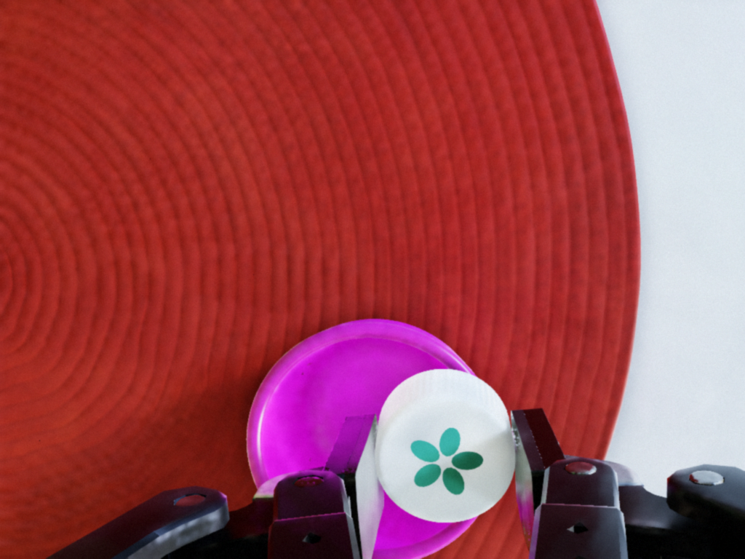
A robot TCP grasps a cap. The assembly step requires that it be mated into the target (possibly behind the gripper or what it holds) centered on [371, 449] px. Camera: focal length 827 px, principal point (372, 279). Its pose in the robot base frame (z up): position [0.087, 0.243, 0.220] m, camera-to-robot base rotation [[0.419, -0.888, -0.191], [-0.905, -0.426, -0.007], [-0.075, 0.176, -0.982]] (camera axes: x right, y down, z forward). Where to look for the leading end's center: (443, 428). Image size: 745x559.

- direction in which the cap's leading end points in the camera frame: [0.07, -0.26, 0.96]
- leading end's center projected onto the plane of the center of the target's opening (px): (443, 424)
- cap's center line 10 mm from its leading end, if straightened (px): (444, 445)
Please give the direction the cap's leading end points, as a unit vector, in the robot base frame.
[0.08, 0.04, -1.00]
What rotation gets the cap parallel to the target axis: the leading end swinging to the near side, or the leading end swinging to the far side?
far side
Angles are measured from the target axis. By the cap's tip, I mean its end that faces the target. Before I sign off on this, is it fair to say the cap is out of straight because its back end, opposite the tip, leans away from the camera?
Yes
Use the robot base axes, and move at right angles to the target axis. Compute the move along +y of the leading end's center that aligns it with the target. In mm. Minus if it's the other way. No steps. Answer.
12.3
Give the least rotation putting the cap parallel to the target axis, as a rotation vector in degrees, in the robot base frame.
[-2, 4, 0]
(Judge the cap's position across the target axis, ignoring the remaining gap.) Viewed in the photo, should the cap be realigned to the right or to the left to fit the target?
Left
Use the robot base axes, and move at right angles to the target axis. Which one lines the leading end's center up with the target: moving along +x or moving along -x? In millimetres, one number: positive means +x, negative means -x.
-12.9
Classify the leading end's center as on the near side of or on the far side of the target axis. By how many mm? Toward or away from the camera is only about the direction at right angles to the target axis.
7.8 mm to the near side
